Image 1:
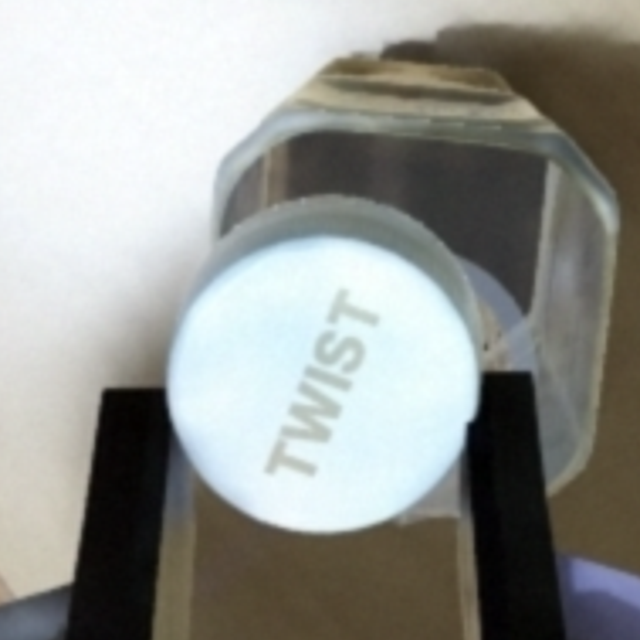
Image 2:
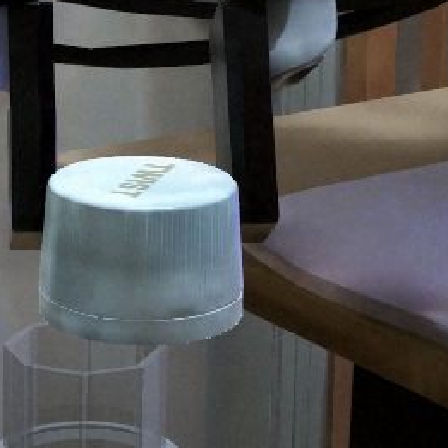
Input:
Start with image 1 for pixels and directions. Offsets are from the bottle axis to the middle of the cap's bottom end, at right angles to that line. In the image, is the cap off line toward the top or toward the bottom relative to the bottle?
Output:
Toward the top

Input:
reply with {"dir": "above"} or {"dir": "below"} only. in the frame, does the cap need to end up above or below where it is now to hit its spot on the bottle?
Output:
{"dir": "below"}

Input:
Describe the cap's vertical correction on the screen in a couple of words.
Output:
Move it down

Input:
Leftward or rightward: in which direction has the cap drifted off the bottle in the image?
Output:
Leftward

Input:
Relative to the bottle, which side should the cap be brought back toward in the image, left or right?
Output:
Right

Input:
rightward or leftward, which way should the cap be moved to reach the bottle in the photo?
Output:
rightward
